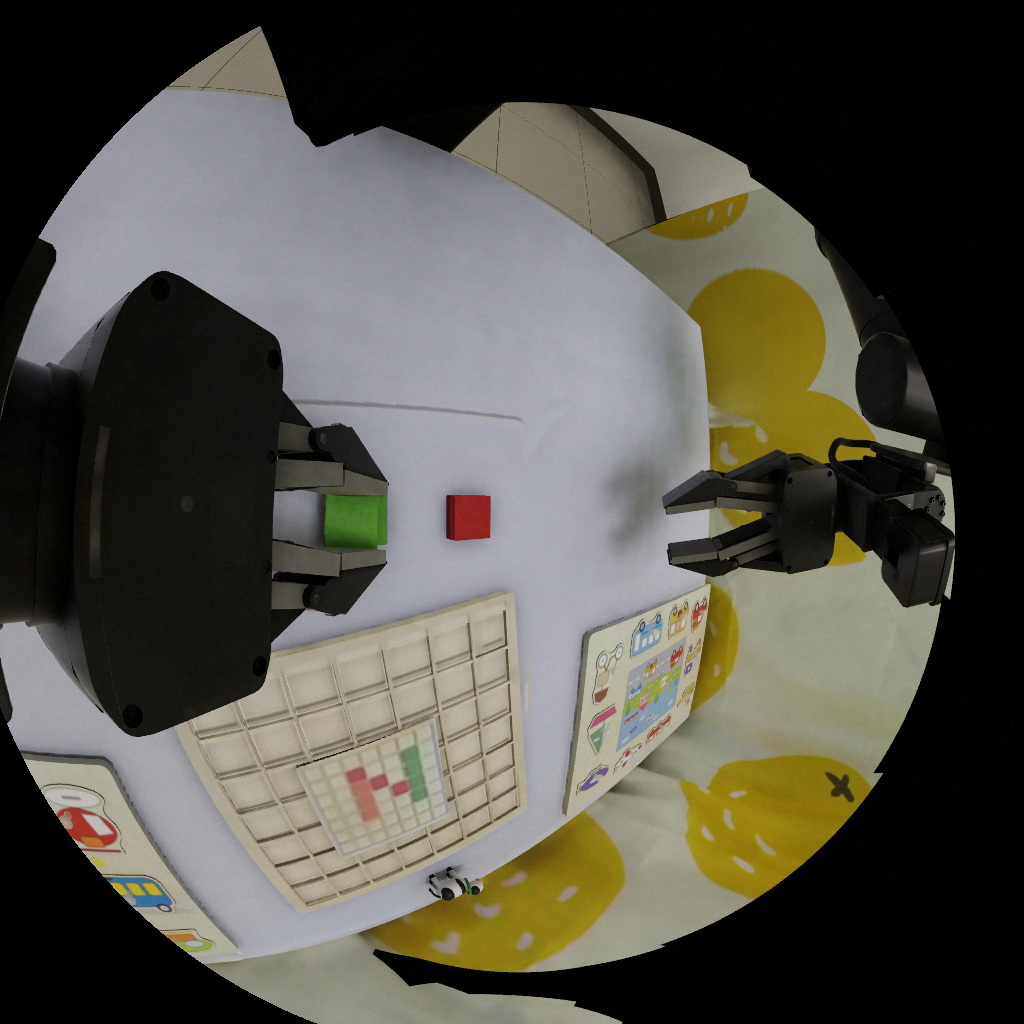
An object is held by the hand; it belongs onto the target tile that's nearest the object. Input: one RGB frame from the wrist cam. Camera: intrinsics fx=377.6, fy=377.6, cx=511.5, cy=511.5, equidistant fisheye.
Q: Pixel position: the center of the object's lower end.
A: (350, 522)
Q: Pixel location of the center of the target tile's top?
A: (363, 520)
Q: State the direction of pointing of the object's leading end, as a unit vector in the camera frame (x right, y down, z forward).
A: [-0.56, 0.04, 0.83]
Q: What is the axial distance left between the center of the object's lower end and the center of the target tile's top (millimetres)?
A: 6 mm
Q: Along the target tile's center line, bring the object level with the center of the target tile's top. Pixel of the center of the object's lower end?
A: (347, 521)
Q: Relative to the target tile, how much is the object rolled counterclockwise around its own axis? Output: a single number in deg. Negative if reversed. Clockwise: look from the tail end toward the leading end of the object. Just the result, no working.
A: -4
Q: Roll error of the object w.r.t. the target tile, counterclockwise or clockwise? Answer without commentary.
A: clockwise
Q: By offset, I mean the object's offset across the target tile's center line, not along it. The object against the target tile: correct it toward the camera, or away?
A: away
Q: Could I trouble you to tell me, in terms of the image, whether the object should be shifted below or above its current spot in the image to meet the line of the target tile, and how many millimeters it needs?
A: Above, 2 mm
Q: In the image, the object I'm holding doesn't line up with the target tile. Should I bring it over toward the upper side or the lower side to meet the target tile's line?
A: upper
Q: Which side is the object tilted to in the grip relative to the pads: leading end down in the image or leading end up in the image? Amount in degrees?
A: Hard to tell from this view: somewhere between 11° up and 26° down. I'd look again from closer, or from another side.
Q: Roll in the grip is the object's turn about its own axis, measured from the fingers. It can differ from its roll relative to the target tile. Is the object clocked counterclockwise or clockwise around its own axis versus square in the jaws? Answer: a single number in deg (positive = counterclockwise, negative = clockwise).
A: 0
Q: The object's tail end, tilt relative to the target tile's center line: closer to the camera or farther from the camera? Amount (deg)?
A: closer, 8°
